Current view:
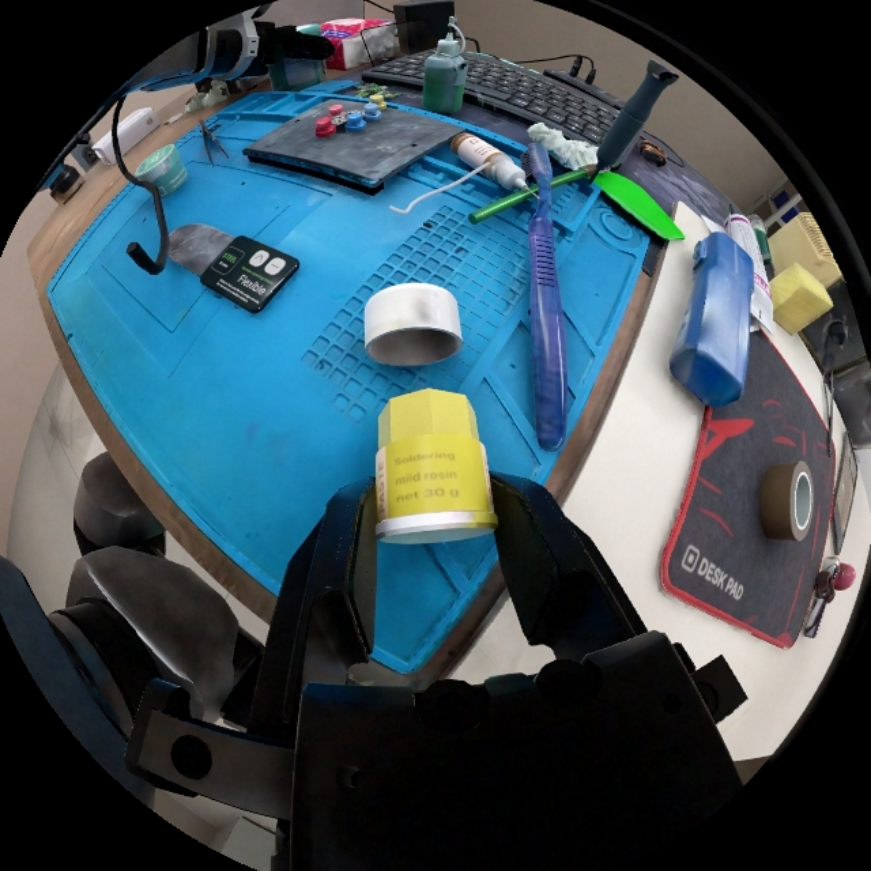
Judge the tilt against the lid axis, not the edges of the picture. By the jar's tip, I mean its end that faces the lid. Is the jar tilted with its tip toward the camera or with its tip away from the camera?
It's tilted 16° with its tip away from the camera.
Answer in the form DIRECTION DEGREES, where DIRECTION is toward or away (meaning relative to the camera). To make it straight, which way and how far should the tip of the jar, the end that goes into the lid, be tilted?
toward 16
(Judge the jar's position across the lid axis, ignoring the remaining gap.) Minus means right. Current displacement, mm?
-3 mm
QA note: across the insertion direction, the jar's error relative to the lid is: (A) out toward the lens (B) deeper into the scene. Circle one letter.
A
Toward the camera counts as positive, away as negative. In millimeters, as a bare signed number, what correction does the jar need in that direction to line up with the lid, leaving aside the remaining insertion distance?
-6
